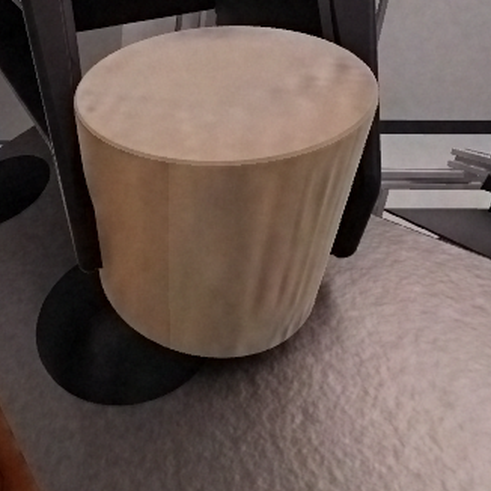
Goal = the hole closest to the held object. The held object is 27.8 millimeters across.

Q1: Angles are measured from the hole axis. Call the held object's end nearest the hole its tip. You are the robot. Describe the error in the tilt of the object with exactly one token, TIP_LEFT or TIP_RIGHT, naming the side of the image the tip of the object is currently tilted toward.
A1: TIP_LEFT
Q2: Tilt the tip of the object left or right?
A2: Right
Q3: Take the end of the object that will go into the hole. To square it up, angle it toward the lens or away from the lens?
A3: Toward the lens
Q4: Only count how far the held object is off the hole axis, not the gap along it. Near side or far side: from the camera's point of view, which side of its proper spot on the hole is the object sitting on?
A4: Near side
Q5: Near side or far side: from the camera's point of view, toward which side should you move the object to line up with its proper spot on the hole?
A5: Far side
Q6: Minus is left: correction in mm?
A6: -12.9 mm
